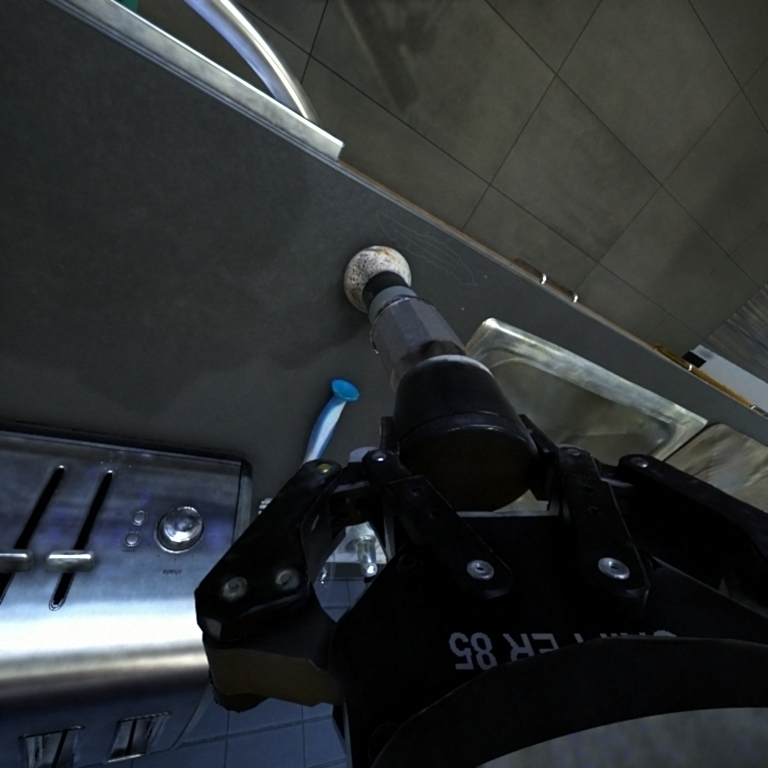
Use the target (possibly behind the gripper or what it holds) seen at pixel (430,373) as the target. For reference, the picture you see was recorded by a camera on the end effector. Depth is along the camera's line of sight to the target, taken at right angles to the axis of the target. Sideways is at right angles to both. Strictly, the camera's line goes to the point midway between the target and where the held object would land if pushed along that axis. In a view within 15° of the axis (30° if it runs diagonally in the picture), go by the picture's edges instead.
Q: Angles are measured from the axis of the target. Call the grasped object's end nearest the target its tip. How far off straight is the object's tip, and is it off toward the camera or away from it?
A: 6°, away from the camera
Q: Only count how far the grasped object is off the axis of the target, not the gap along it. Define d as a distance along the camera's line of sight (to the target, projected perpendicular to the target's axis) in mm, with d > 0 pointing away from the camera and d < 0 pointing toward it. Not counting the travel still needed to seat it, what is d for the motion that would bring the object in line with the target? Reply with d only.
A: 9
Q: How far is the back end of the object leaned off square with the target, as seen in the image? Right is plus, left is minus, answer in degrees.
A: -11°
